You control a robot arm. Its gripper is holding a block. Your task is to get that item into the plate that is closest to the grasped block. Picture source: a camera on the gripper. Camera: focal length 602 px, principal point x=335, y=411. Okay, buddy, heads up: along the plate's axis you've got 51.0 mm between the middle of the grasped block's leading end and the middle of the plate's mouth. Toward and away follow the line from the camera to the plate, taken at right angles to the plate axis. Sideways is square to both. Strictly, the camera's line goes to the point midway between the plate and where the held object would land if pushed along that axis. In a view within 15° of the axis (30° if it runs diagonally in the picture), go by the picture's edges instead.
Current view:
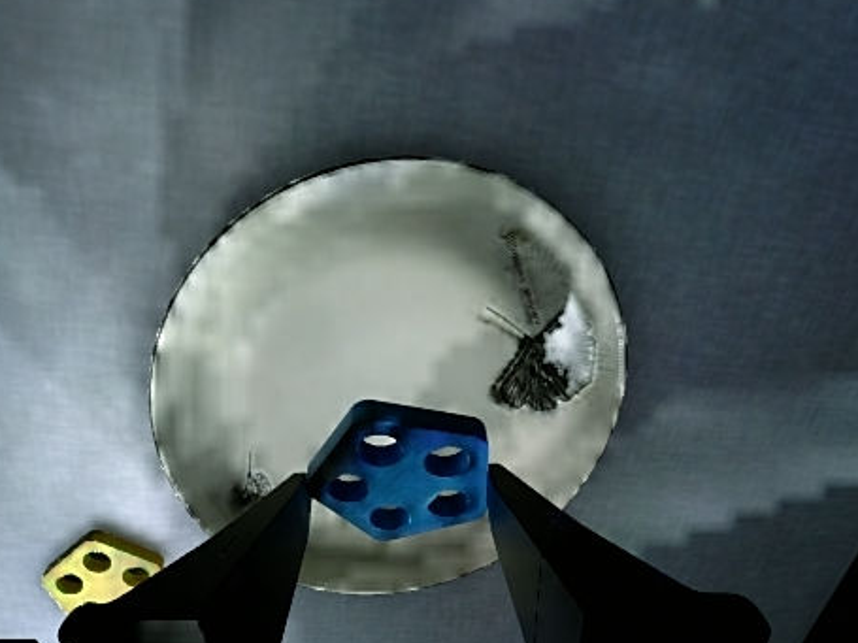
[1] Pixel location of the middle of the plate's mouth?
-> x=394, y=414

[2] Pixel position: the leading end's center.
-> x=400, y=464

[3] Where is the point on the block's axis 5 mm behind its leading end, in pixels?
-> x=401, y=477

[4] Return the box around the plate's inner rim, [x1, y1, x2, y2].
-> [155, 166, 620, 591]

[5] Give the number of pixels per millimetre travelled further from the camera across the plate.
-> 2.3

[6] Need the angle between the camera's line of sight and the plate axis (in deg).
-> 29.2

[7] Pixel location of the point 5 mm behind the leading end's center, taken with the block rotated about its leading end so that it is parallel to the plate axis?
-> x=404, y=473

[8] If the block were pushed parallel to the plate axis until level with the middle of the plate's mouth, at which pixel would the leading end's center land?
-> x=373, y=391

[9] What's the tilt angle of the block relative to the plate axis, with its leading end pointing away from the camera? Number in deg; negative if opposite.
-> -13.2

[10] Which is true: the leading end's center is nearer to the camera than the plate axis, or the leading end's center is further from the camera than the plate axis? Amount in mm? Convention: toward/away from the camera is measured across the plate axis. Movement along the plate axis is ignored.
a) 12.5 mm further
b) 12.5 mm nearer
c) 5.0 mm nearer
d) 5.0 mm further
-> b

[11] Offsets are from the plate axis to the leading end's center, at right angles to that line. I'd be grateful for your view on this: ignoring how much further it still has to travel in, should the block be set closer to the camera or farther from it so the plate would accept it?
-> farther

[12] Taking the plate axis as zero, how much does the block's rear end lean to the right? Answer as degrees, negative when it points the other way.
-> -14.5

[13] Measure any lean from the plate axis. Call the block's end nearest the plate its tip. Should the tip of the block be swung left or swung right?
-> It should be swung left.

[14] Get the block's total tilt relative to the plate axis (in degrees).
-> 19.4
